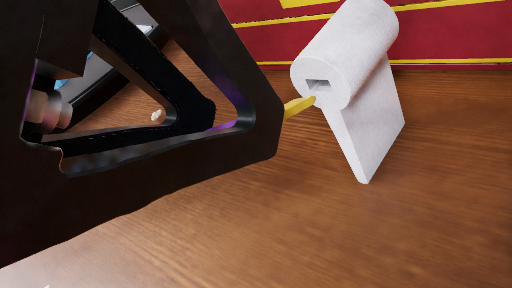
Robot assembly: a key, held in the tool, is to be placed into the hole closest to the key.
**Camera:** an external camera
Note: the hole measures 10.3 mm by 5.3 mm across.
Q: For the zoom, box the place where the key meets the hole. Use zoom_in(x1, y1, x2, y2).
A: zoom_in(270, 50, 370, 150)
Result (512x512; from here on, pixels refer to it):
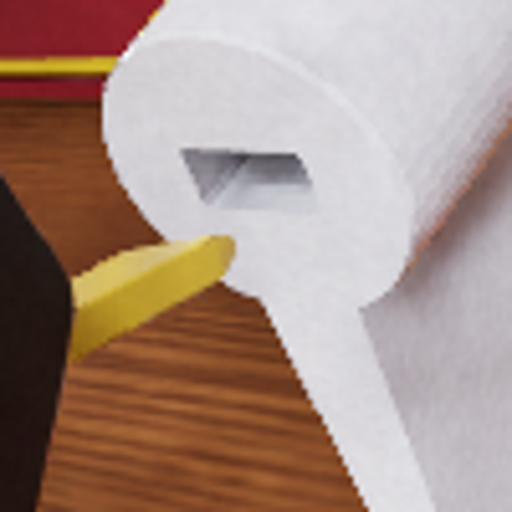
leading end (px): (200, 250)

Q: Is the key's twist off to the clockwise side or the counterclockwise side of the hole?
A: counterclockwise

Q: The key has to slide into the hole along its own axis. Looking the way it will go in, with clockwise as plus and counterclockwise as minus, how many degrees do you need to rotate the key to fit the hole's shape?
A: +12°
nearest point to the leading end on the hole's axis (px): (199, 246)
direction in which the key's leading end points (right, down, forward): [0.67, -0.39, 0.63]
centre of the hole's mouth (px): (250, 181)

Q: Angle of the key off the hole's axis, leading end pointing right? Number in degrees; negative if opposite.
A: 15

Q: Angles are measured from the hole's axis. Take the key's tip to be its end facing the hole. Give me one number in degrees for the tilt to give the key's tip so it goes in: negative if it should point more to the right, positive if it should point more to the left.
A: +15°

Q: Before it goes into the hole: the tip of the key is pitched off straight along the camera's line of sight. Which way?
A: Away from the lens

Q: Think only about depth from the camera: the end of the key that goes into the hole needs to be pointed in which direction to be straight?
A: Toward the camera
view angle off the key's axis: 41°
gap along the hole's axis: 6.8 mm
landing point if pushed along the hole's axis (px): (251, 185)
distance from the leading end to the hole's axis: 0.4 mm
